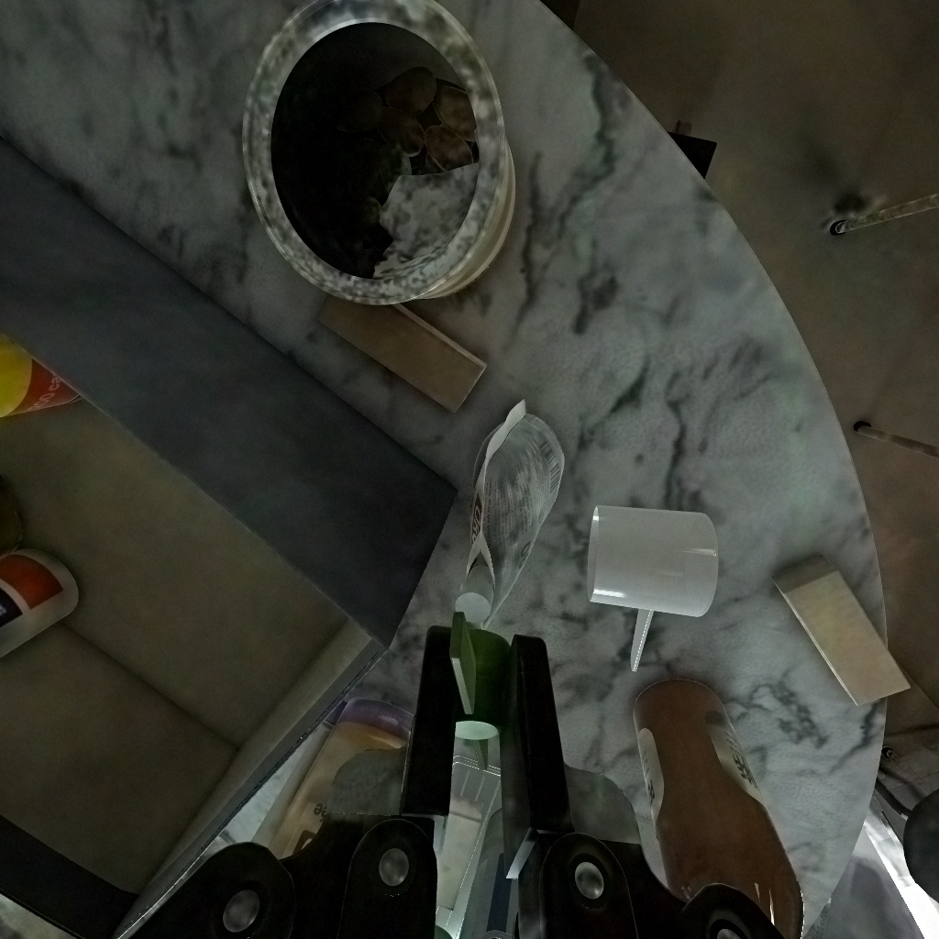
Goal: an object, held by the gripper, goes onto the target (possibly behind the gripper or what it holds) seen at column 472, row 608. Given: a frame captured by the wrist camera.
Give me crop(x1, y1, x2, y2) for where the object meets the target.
crop(360, 510, 590, 740)
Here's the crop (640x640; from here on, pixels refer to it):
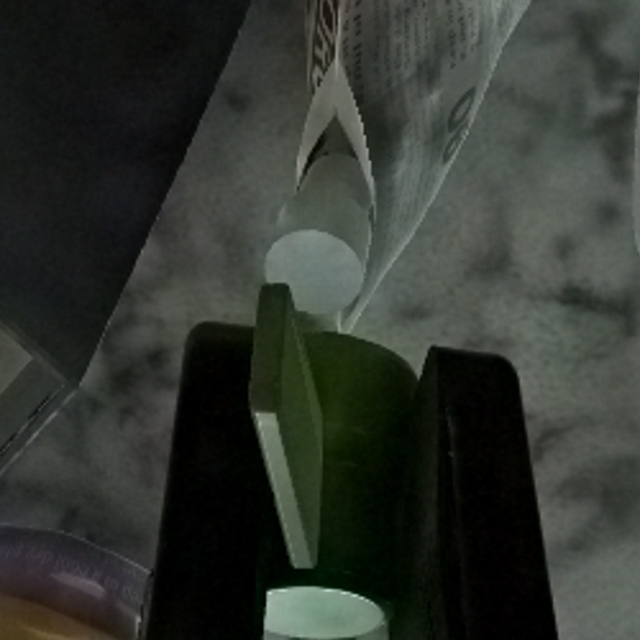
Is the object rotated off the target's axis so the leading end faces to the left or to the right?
Left
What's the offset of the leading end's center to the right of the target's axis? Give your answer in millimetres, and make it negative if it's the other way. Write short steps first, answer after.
Leading end at x=321, y=366, target at x=313, y=273
Gap along the axis ≈ 12.9 mm
Pushed straight on, it lands at x=342, y=278
Its miss has a component of 29.0 px to the right
Scale that way ≈ 10.27 px/mm
Offset = 29.0 / 10.27 = 2.8 mm
Final answer: +2.8
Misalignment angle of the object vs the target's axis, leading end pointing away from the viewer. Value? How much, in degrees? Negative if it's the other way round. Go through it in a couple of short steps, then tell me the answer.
If it were straight, the object would be seen about 41° from end-on
It's seen about 62° from end-on
Its rear end leans 62 - 41 = 21° away from the viewer, so its leading end points toward the viewer
Final answer: -21
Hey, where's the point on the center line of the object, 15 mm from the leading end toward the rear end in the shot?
x=313, y=541
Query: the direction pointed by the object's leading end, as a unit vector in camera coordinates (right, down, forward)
[0.05, -0.68, 0.74]
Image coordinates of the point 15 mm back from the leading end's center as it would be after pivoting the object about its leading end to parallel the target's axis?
x=292, y=495
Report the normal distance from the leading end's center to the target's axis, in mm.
2.8
